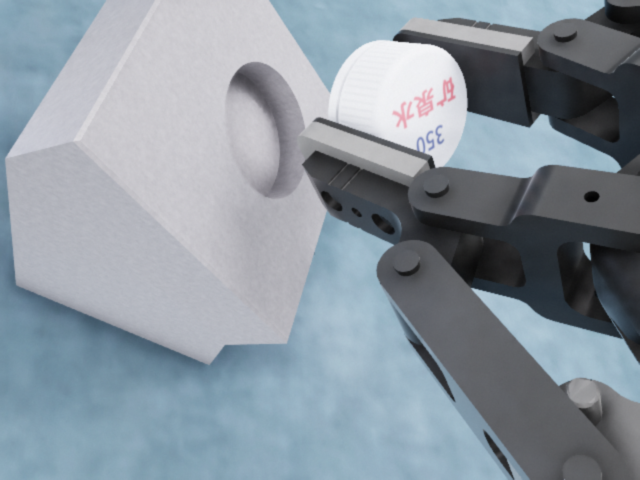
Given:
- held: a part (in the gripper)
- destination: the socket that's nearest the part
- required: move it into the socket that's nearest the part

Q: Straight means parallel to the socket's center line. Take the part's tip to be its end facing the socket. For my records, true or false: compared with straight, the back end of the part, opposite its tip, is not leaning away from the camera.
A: True
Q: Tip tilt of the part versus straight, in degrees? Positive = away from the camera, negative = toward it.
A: +21°
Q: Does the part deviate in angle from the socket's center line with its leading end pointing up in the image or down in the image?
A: up
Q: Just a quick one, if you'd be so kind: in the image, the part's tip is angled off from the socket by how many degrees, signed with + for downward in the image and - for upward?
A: -15°
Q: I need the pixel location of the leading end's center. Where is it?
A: (376, 107)
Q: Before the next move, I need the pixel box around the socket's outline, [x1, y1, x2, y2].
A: [224, 61, 306, 198]
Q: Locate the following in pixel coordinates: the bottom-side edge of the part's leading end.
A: (377, 169)
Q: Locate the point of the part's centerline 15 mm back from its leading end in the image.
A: (420, 114)
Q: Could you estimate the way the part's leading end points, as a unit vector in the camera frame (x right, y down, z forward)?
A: [-0.64, -0.25, 0.72]
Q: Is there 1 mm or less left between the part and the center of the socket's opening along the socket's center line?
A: no
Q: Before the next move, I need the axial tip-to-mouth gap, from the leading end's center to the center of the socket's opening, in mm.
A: 34 mm
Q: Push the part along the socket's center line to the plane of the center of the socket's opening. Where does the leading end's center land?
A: (268, 130)
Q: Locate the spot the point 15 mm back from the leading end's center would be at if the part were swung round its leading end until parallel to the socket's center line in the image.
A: (430, 95)
